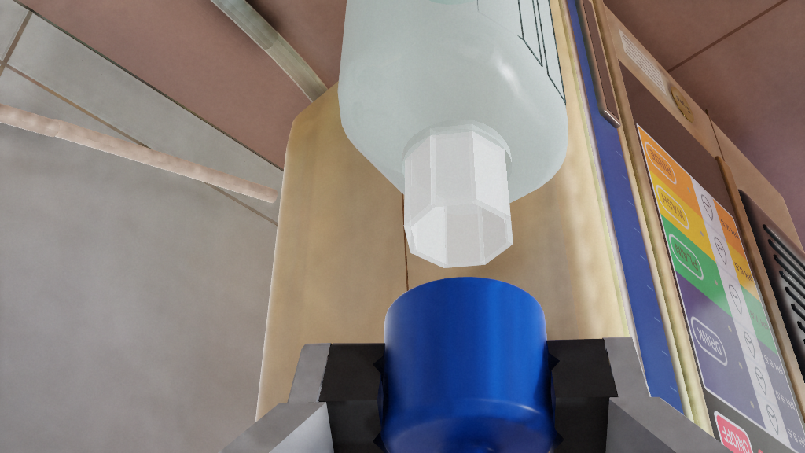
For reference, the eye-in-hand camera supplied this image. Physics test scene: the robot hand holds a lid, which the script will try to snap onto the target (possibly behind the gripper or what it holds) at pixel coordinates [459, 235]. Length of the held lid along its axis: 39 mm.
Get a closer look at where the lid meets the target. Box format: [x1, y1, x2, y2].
[260, 23, 690, 453]
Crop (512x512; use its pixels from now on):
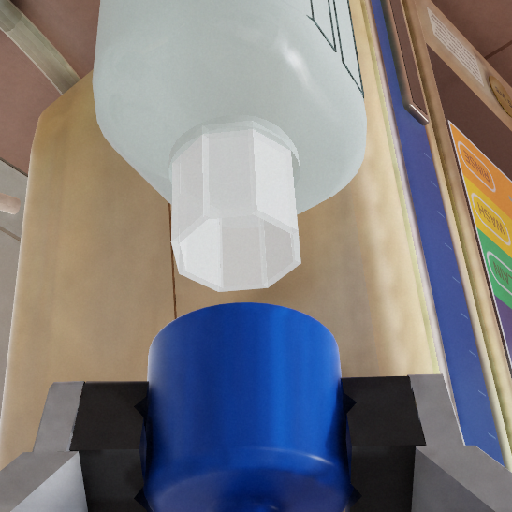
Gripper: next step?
Shift the lid 8 mm further from the camera. Then push it straight on.
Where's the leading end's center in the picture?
(242, 353)
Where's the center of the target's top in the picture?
(236, 252)
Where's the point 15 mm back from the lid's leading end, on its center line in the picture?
(246, 442)
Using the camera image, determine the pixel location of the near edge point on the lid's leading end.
(241, 299)
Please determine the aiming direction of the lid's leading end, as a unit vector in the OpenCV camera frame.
[0.02, -0.79, 0.62]
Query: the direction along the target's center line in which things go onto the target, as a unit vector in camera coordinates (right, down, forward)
[0.02, -0.77, 0.64]
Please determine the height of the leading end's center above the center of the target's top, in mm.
26
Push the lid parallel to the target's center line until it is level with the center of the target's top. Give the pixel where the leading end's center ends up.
(237, 224)
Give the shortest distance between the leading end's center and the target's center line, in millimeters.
8
